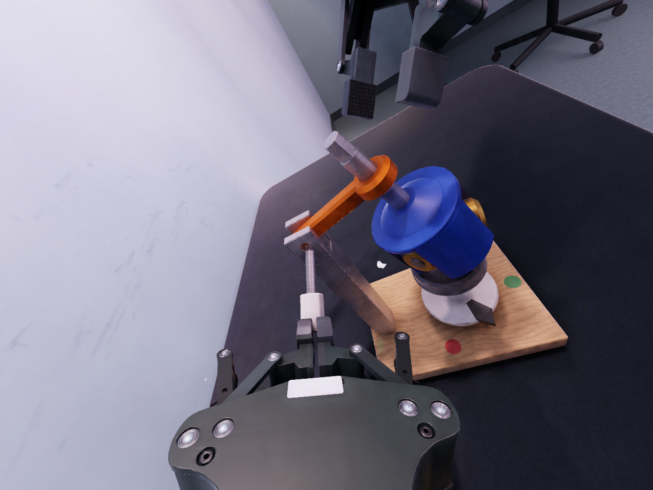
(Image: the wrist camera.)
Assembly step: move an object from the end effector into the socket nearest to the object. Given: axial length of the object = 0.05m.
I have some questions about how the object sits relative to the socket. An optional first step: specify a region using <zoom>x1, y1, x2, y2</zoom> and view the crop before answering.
<zoom>250, 220, 350, 320</zoom>
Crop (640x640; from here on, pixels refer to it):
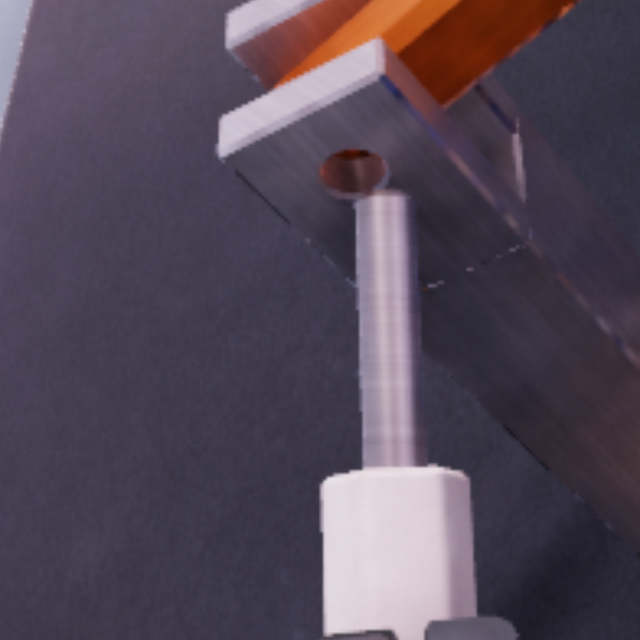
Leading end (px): (384, 194)
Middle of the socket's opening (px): (353, 173)
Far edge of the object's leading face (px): (384, 203)
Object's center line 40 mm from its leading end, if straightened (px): (393, 542)
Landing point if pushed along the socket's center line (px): (384, 173)
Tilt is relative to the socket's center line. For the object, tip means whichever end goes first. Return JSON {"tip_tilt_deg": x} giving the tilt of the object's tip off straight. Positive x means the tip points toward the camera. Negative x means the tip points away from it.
{"tip_tilt_deg": 27}
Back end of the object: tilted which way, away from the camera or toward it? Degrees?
Away from the camera, 27°
